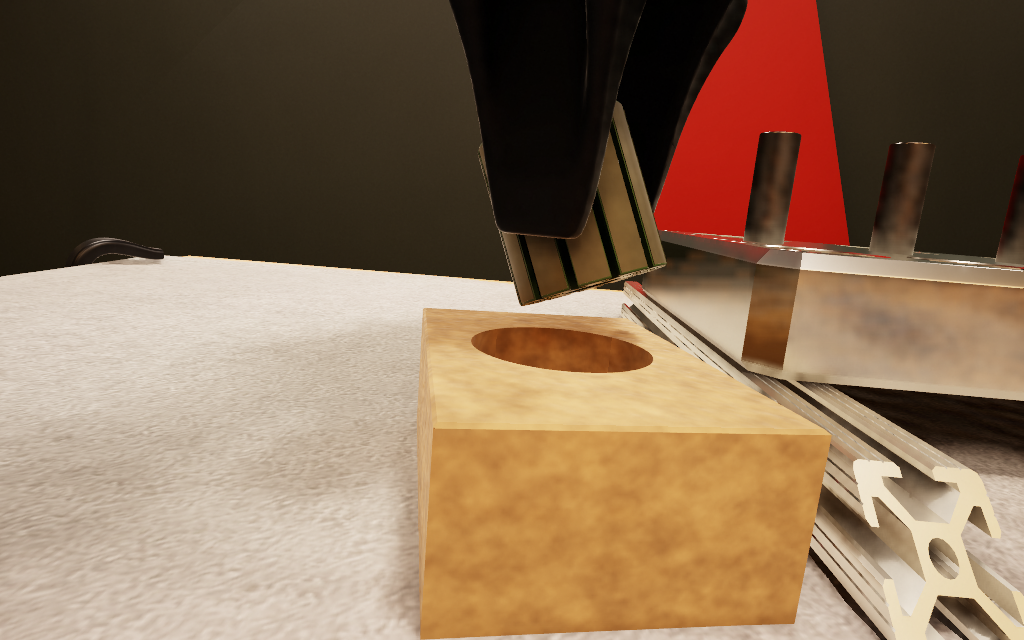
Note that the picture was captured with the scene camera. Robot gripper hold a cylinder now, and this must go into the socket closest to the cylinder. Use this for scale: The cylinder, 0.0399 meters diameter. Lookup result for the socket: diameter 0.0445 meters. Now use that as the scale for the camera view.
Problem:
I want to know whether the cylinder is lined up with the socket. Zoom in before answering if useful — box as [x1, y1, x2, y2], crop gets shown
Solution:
[380, 100, 780, 500]
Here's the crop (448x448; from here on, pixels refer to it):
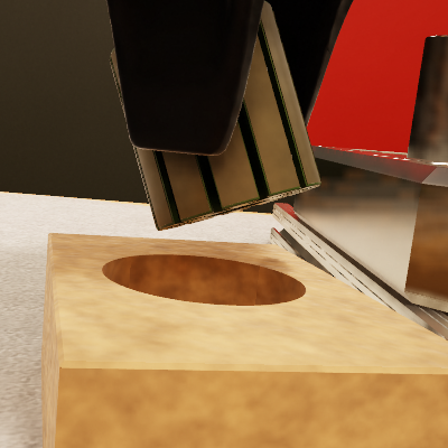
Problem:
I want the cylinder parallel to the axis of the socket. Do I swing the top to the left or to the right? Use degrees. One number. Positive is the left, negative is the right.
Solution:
-22
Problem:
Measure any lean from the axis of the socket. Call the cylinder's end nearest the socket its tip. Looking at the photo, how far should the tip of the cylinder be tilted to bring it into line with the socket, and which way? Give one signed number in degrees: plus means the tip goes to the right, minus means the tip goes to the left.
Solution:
-22°
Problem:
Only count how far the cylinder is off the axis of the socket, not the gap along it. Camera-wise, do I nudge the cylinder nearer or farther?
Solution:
nearer
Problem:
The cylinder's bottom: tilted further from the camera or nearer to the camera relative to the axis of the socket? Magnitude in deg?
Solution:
Nearer, 9 deg
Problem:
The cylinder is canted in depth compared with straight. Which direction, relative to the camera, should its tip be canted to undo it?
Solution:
Away from the camera
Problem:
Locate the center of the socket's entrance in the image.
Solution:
(202, 276)
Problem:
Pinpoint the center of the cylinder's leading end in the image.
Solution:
(238, 208)
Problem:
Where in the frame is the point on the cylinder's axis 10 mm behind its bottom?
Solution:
(226, 168)
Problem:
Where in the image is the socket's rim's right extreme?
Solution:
(305, 287)
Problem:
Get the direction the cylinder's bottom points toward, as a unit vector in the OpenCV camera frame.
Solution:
[0.27, 0.96, -0.01]
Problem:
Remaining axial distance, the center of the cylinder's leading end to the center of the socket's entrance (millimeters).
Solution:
14.0 mm
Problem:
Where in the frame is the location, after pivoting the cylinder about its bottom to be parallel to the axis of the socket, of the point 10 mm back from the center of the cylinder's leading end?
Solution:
(242, 166)
